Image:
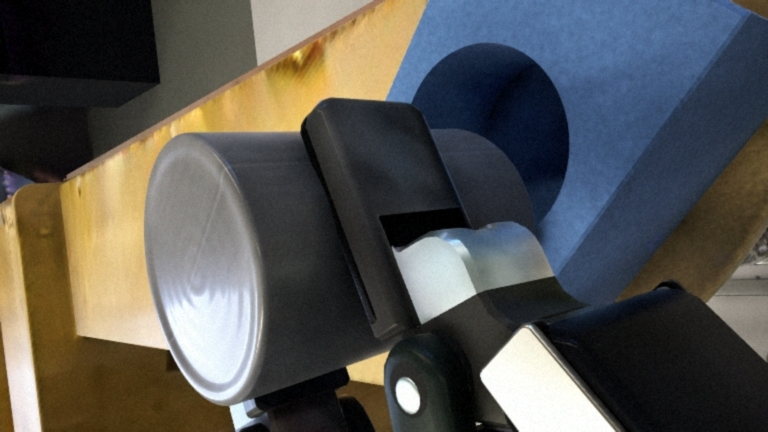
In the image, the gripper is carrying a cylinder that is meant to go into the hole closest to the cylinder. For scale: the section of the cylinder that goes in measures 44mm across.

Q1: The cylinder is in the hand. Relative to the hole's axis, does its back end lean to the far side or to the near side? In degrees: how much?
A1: far side, 1°
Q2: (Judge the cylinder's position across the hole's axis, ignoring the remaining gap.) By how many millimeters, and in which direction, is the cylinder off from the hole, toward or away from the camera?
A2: 6.5 mm away from the camera
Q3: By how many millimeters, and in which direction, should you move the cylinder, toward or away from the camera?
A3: 6.5 mm toward the camera
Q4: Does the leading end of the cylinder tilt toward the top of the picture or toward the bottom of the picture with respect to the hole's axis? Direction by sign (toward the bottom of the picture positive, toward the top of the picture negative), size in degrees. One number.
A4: -1
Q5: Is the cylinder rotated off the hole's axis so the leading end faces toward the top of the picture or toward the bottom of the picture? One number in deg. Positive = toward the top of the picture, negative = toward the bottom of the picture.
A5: 1
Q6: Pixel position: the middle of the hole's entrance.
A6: (476, 146)
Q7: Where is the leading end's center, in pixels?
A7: (454, 224)
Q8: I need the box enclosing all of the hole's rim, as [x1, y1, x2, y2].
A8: [404, 43, 569, 246]
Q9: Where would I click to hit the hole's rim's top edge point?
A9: (467, 44)
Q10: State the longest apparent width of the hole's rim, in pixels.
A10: 204 px
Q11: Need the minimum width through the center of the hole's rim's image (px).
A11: 164 px
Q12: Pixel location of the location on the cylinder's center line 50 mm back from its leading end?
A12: (262, 258)
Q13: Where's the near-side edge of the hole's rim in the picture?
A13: (569, 132)
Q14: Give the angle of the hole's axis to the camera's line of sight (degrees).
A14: 38°
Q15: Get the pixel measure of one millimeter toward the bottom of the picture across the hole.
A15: 4.5
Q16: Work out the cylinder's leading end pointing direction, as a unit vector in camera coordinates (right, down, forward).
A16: [0.74, -0.11, 0.66]
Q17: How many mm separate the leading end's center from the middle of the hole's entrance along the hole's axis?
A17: 2.0 mm
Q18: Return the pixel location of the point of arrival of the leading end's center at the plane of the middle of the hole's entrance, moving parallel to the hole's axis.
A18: (460, 223)
